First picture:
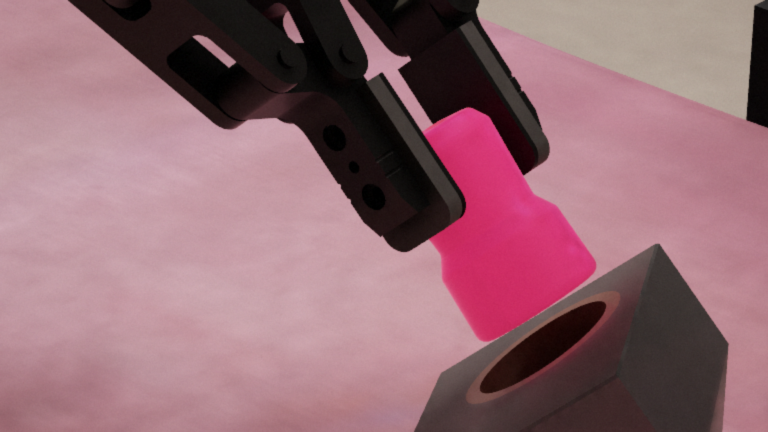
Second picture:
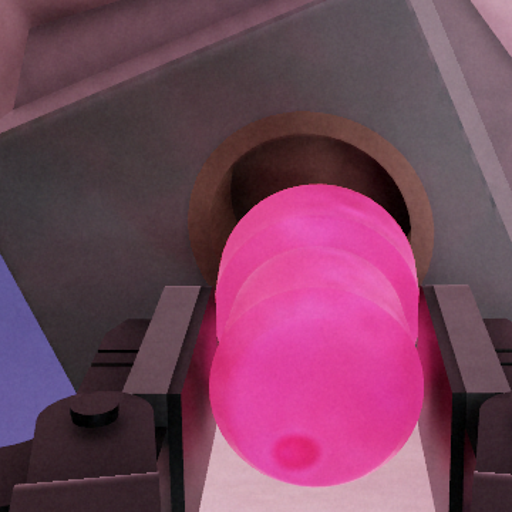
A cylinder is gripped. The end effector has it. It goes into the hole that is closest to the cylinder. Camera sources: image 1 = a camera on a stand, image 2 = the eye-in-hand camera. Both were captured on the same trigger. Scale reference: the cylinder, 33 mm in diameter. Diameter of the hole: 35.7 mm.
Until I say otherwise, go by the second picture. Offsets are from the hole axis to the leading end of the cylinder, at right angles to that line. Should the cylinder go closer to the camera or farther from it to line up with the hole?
Closer
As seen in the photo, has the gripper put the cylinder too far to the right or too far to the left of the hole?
It has put it too far to the right.
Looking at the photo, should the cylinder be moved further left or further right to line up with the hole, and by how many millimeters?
Further left, 3.9 mm
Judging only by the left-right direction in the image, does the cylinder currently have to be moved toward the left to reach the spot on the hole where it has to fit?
Yes
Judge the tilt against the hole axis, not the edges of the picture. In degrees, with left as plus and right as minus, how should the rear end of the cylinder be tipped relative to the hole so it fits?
+6°
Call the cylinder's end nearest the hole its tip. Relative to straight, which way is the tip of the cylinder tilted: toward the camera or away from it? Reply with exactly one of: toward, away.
away
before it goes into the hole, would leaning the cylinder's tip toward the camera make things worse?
no
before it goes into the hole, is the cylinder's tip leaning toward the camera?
no
